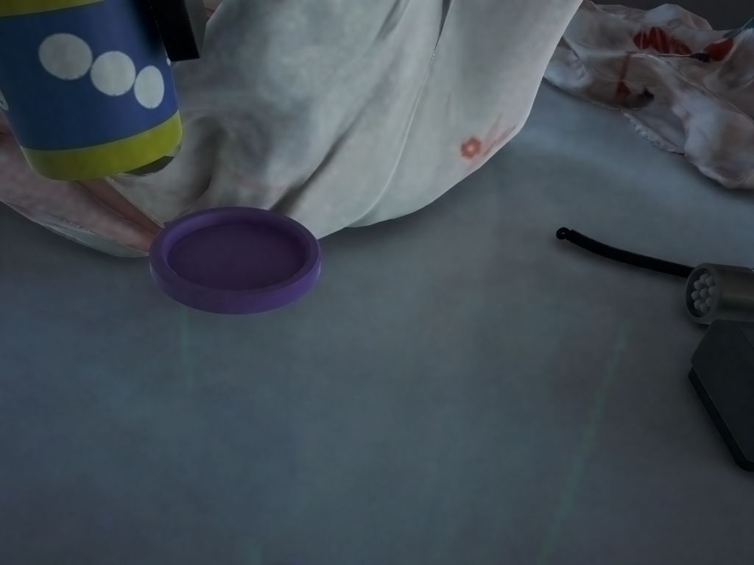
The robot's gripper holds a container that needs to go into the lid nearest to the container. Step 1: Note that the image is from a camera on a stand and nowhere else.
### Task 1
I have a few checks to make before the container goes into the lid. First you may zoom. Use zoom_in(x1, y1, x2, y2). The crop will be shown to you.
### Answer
zoom_in(0, 0, 440, 440)
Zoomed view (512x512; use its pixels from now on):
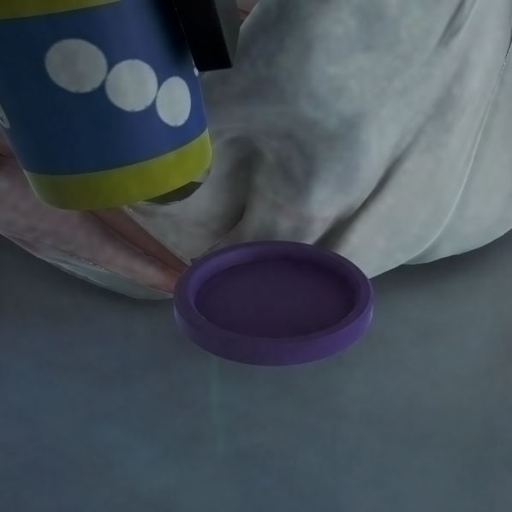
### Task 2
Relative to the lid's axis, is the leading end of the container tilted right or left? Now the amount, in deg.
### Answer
Right, 12°
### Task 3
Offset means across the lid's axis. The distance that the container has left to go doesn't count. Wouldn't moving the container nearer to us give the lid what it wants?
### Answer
No
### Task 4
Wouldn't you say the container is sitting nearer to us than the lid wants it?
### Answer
Yes
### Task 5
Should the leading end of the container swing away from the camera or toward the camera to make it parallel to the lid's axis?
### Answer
Away
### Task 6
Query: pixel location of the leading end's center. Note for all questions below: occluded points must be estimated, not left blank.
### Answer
[127, 175]
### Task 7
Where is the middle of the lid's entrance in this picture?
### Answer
[276, 287]
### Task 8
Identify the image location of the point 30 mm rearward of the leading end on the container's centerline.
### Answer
[80, 35]
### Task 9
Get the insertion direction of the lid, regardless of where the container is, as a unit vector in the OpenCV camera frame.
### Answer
[-0.13, 0.80, 0.58]
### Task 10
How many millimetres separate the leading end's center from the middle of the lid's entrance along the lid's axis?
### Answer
32.5 mm
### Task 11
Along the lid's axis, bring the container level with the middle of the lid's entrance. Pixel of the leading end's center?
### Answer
[141, 295]
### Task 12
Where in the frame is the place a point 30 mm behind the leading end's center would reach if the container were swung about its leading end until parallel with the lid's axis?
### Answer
[111, 38]
